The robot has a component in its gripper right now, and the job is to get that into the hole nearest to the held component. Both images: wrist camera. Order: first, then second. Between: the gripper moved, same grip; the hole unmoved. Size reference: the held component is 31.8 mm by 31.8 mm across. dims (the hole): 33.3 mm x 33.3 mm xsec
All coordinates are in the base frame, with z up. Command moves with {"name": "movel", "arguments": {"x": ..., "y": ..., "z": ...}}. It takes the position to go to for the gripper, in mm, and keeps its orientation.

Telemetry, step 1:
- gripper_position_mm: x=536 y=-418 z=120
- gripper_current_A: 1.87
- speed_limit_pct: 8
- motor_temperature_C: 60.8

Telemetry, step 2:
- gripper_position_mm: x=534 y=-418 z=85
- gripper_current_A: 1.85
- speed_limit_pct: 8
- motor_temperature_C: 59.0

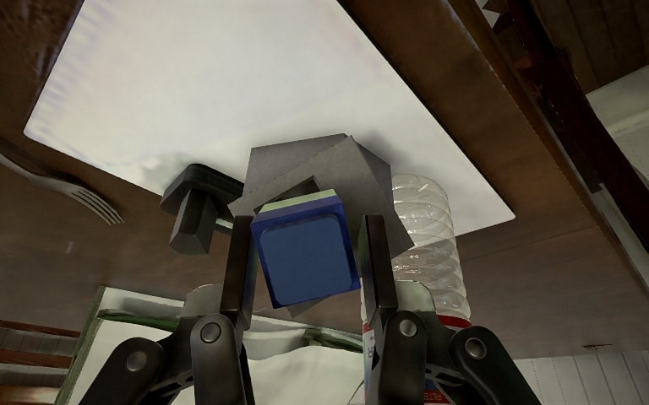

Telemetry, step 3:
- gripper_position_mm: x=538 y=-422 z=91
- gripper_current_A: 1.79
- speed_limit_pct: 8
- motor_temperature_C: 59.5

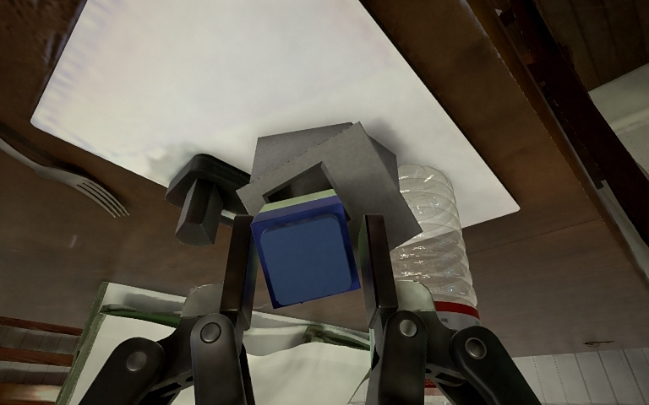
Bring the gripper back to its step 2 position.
{"name": "movel", "arguments": {"x": 534, "y": -418, "z": 85}}
